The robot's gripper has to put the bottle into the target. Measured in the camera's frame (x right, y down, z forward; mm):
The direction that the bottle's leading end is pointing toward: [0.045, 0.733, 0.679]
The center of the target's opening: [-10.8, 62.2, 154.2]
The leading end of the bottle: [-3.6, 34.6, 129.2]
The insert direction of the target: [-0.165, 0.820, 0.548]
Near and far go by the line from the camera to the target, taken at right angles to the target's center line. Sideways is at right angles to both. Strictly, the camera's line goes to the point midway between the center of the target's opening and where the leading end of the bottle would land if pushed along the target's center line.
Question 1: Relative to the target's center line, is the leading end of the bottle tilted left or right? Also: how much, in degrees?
right, 11°
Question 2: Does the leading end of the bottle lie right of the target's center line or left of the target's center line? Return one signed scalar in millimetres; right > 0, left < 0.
1.8
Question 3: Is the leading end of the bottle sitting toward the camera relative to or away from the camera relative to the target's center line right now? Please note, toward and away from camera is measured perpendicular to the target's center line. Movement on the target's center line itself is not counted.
toward
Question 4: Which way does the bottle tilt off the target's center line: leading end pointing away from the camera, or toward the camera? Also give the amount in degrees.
away, 11°
